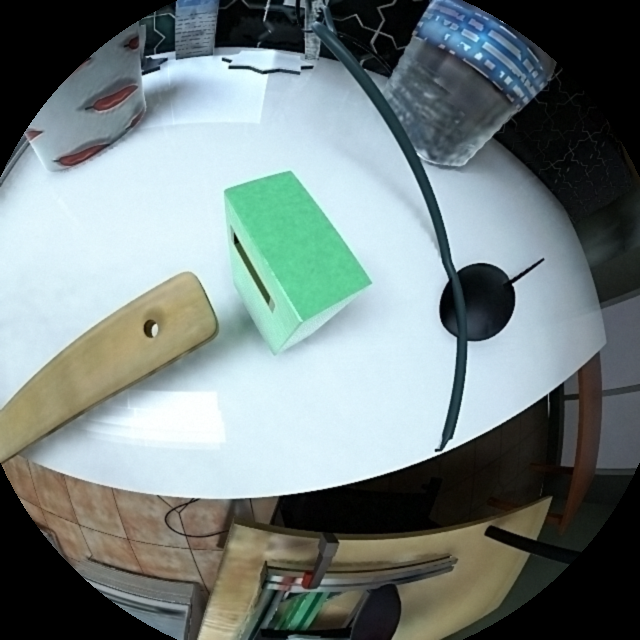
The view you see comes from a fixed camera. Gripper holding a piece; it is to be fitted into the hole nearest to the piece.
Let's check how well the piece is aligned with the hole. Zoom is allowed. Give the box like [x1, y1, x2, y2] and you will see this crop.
[50, 150, 400, 500]
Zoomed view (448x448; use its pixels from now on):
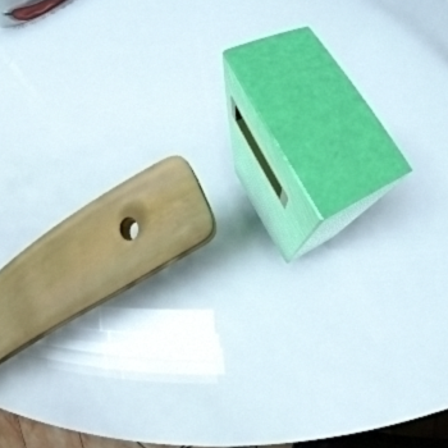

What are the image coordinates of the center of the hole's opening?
[256, 150]

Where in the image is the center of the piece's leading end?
[202, 190]

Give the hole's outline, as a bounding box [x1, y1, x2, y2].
[234, 103, 282, 199]

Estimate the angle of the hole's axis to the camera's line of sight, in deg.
77.9°

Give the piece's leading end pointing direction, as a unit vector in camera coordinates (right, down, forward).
[0.82, -0.46, 0.33]

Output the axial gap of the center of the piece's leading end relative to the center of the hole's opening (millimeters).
16.8 mm

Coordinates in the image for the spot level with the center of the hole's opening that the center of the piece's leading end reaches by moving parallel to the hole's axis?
[257, 163]

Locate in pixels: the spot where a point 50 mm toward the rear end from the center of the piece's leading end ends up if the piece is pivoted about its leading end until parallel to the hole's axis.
[58, 277]

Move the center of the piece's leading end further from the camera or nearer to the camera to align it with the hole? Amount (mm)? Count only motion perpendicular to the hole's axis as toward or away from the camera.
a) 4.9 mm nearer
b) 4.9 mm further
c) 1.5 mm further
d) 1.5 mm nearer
a

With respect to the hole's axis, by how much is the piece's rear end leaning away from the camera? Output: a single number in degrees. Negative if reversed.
+2.0

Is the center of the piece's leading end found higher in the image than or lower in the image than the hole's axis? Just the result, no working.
lower

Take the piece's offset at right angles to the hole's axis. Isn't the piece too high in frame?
No

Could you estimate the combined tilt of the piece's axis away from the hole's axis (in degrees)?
2.0°
